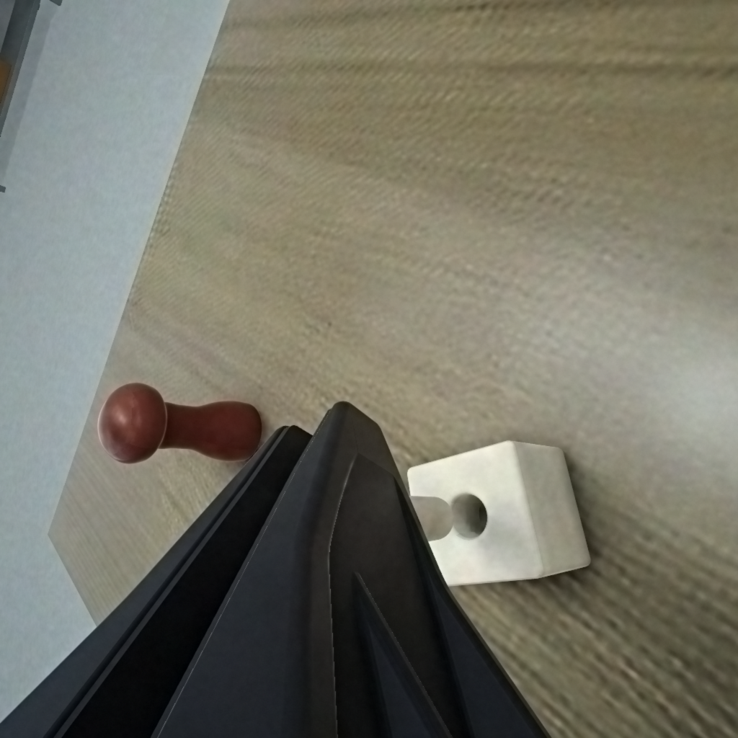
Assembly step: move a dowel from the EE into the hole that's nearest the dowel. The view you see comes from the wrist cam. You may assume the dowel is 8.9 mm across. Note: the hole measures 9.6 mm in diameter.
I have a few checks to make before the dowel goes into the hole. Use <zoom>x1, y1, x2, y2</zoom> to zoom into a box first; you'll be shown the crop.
<zoom>360, 450, 510, 600</zoom>
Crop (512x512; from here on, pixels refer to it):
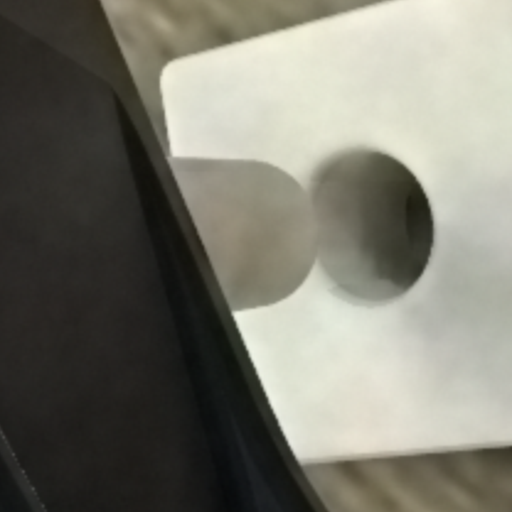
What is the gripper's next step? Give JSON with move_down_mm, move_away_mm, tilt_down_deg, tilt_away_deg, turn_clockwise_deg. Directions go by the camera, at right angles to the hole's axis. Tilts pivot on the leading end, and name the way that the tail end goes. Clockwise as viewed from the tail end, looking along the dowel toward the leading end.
{"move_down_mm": -0.1, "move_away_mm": -0.3, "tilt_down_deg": 0, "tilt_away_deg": 17, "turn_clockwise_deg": 0}
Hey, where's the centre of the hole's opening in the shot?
(360, 226)
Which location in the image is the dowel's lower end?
(251, 232)
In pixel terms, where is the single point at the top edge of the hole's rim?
(353, 147)
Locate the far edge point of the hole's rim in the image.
(295, 229)
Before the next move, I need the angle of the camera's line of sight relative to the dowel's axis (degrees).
18°
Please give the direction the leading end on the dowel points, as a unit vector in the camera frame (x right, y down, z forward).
[0.40, 0.21, 0.89]
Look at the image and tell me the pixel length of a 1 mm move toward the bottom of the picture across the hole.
15.5
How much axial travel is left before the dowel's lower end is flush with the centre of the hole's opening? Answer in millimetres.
12.3 mm
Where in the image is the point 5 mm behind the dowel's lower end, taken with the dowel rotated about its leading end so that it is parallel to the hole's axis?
(203, 235)
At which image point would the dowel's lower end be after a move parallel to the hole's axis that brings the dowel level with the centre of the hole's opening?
(357, 227)
